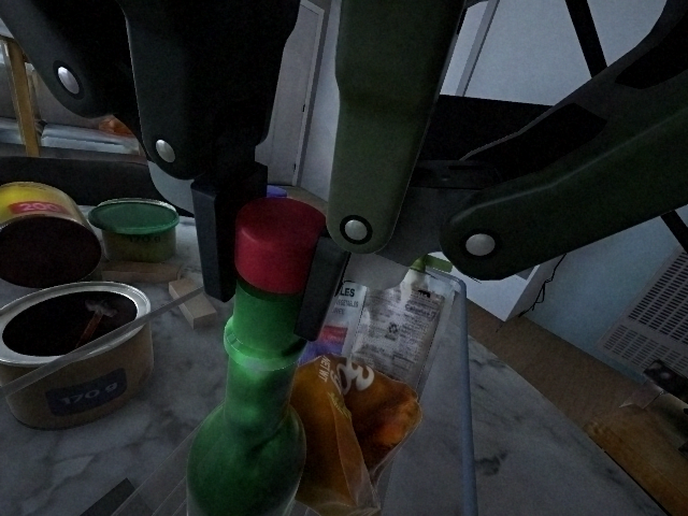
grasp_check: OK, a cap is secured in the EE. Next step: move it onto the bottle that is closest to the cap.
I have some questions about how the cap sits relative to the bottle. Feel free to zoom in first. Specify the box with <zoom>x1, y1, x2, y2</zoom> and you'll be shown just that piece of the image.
<zoom>170, 180, 340, 350</zoom>
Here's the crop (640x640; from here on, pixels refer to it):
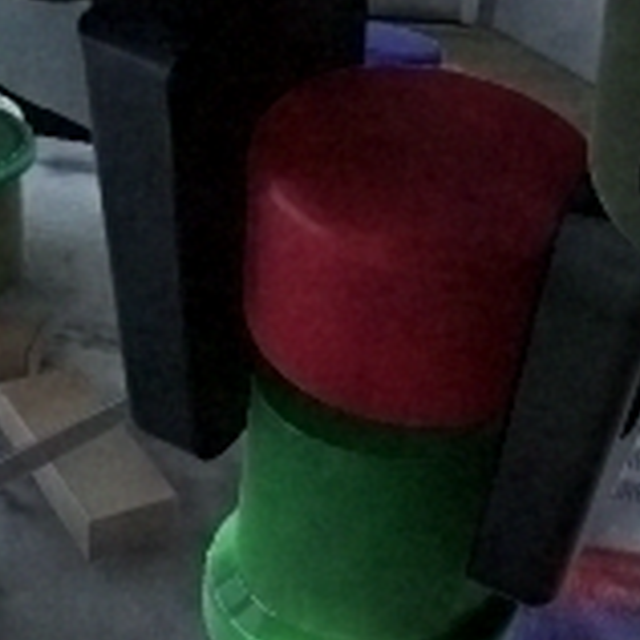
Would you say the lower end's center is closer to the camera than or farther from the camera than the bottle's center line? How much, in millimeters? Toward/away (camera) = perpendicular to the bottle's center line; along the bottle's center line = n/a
0 mm
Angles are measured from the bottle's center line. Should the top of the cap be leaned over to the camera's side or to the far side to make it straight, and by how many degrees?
To the far side, 14 degrees.
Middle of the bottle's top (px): [400, 376]
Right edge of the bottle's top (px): [538, 393]
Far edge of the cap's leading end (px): [433, 210]
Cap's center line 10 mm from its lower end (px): [437, 200]
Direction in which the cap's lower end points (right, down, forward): [-0.28, 0.74, 0.62]
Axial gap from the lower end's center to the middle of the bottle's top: 6 mm
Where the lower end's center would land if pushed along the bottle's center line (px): [406, 376]
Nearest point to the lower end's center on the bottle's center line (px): [411, 306]
